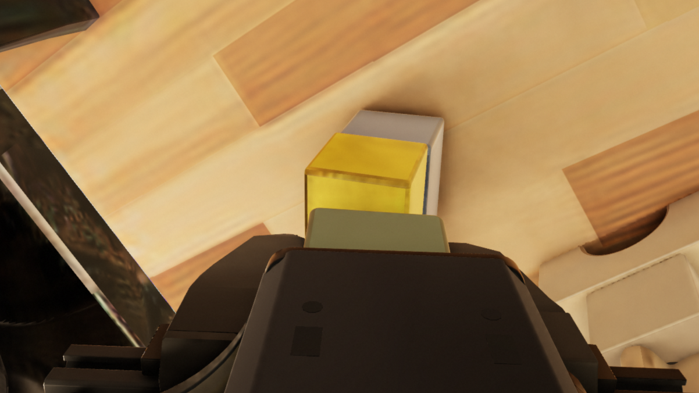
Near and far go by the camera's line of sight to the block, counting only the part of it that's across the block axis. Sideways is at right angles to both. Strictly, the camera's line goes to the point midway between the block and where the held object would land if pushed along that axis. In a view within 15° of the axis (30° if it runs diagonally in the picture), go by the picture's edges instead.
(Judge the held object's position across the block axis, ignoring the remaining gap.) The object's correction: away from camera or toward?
Away from the camera.
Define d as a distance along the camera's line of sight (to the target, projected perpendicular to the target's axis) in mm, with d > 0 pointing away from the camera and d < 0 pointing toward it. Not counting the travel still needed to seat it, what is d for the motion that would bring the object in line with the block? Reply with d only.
20.6
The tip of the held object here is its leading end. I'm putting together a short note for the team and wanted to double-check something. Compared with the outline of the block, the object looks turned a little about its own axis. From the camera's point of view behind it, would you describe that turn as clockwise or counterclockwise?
Clockwise
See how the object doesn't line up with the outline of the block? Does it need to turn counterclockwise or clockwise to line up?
counterclockwise
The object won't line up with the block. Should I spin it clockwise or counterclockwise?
Spin it 2° counterclockwise.
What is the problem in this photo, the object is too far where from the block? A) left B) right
B
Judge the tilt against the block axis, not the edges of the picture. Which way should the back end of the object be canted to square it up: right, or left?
It should be canted left.
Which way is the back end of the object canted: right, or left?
It's canted right.
